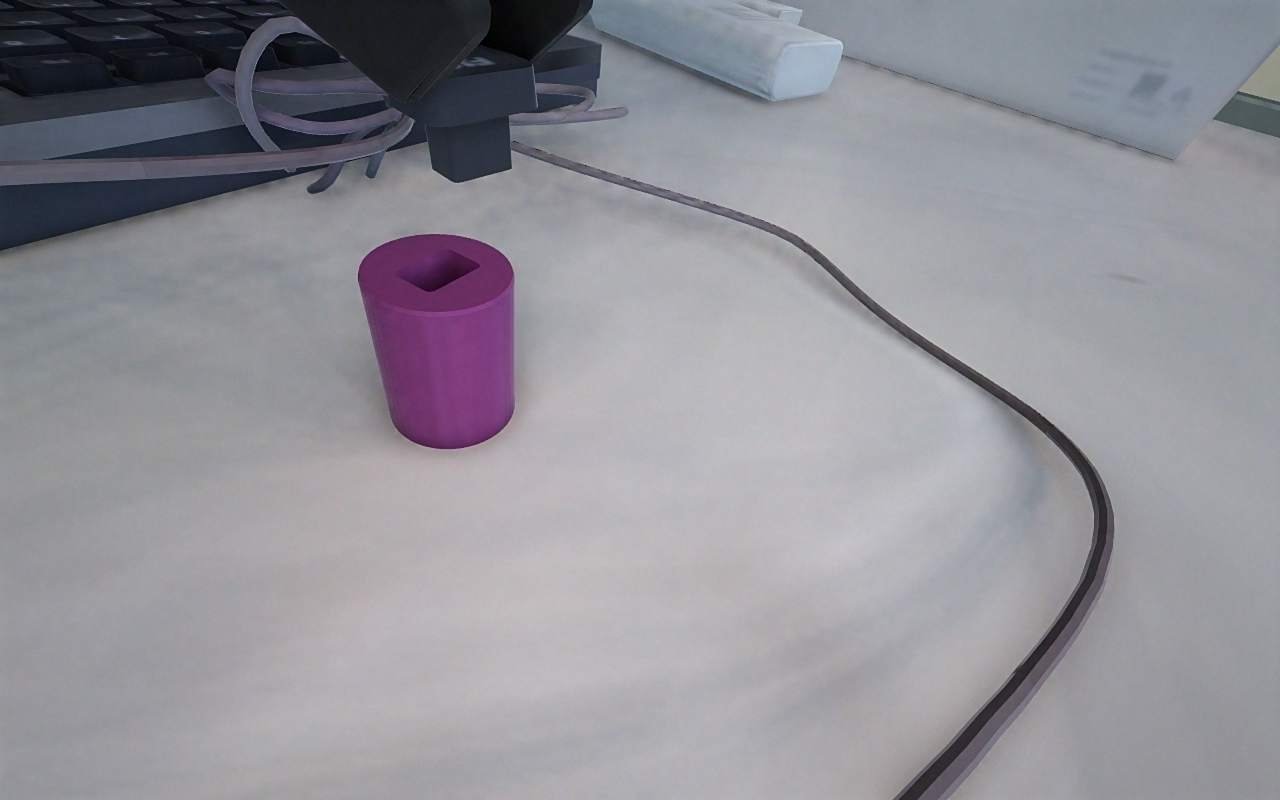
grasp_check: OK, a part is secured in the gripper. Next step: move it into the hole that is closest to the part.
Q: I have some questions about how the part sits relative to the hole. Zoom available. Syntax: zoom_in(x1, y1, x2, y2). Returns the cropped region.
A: zoom_in(260, 0, 630, 370)
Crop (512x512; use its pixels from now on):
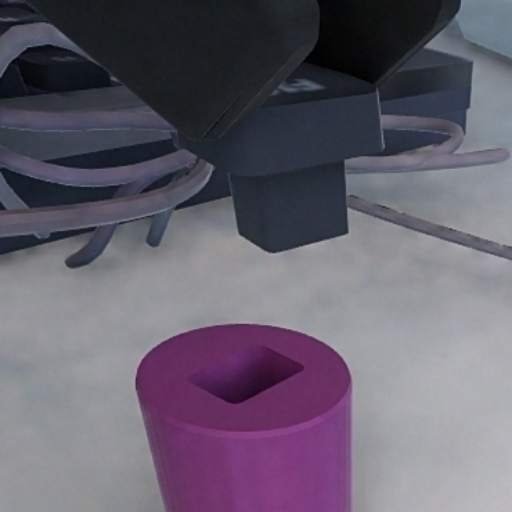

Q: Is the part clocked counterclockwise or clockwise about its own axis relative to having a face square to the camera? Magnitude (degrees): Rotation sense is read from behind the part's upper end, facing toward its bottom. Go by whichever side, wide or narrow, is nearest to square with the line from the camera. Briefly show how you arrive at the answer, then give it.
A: Across its bottom, its midline runs from (252, 242) to (334, 222)
Square to the camera, that would run from (244, 231) to (343, 232)
So it's rolled about 32° counterclockwise
Final answer: 32 degrees counterclockwise

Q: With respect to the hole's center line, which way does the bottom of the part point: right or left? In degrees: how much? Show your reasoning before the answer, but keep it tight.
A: Bottom at (294, 232)
10 mm back along its center line: (280, 106)
If it were straight, that would be at (287, 106)
The difference has a component of 7.4 px left
At about 13.15 px/mm, that's 7.4 / 13.15 = 0.6 mm
Its upper end leans asin(0.6 / 10) = 3° that way, so its bottom points right
Final answer: 3 degrees right

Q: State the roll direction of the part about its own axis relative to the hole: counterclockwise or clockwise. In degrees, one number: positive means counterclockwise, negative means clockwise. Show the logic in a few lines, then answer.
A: Across its bottom, its midline runs from (252, 242) to (334, 222)
Matched to the hole, that would run from (259, 246) to (327, 219)
So it's rolled about 12° clockwise
Final answer: -12

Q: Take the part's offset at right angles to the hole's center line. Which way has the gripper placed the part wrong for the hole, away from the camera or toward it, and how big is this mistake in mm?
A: Away from the camera, 1.4 mm.

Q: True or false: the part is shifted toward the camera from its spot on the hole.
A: False
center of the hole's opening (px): (247, 372)
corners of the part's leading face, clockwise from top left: (234, 231), (316, 212), (352, 232), (270, 254)
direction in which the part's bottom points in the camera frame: [-0.11, 0.70, 0.71]
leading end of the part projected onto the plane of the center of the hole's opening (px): (302, 365)
